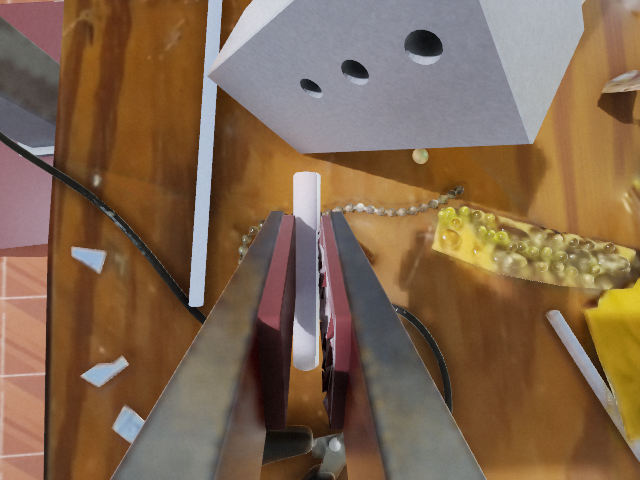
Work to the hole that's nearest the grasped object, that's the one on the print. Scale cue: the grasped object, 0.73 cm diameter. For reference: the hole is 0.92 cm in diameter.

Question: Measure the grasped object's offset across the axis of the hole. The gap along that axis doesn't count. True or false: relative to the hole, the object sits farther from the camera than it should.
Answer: False

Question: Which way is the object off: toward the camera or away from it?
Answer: Toward the camera, 4.4 mm.

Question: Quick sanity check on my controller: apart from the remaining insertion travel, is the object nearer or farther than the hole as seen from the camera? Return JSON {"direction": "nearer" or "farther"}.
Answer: {"direction": "nearer"}

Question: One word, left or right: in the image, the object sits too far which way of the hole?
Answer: right

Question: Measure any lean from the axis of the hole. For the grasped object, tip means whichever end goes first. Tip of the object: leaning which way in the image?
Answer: Left

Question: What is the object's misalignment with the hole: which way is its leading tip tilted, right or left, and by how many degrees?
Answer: Left, 28 degrees

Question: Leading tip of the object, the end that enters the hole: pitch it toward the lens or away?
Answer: Away
